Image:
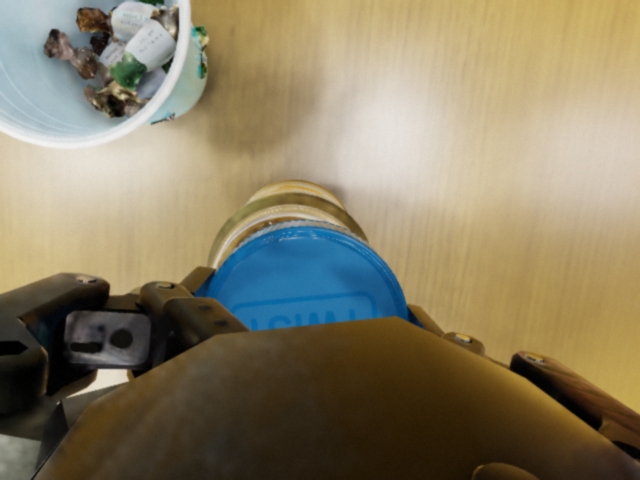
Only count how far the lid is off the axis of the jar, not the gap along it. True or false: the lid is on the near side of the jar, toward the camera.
False
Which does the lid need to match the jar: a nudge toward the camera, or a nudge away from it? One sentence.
It needs a nudge toward the camera.
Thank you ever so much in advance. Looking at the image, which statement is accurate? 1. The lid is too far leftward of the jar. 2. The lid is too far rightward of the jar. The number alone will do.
2
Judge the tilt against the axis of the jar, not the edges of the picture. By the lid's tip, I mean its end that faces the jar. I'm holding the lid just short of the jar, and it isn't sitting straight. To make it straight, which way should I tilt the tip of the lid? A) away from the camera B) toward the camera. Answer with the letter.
B
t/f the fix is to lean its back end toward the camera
false
